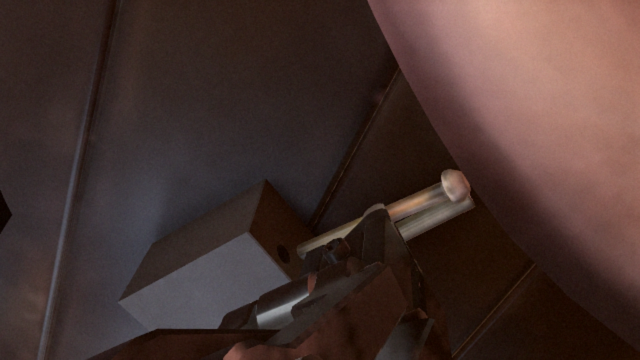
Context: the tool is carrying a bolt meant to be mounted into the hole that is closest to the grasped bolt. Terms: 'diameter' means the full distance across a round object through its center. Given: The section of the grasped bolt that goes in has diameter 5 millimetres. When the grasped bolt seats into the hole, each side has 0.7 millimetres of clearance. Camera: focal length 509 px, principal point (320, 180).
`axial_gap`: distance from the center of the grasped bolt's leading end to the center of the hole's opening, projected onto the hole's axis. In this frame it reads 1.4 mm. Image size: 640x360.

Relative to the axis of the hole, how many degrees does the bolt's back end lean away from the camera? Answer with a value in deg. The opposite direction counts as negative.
-5
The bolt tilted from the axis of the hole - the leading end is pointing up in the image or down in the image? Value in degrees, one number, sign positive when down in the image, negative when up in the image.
-3
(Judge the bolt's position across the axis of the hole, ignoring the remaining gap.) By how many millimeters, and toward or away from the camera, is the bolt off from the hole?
8.2 mm away from the camera.
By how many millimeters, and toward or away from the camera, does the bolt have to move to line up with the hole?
8.2 mm toward the camera.
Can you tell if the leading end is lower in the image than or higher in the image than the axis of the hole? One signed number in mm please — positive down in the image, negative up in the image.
1.9
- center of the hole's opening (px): (283, 254)
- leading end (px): (300, 252)
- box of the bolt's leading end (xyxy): [296, 245, 305, 260]
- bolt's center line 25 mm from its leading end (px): (370, 222)
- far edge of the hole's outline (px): (288, 252)
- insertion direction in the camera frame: [-0.82, 0.46, 0.34]
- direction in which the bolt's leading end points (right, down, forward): [-0.81, 0.40, 0.42]
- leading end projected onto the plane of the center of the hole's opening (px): (297, 254)
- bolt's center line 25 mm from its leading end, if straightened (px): (370, 217)
